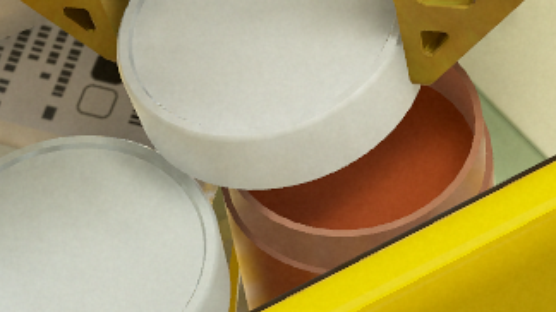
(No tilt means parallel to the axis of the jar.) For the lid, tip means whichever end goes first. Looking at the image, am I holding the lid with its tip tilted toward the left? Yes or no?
No
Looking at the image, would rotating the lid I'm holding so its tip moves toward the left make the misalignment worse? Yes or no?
No
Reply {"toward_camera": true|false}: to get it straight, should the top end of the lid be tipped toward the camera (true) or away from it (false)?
{"toward_camera": true}
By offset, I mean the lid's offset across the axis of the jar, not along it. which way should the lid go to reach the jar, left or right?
right
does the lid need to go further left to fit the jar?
no
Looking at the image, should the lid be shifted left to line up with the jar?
No
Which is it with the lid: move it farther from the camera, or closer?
Move it closer to the camera, 9.4 mm.
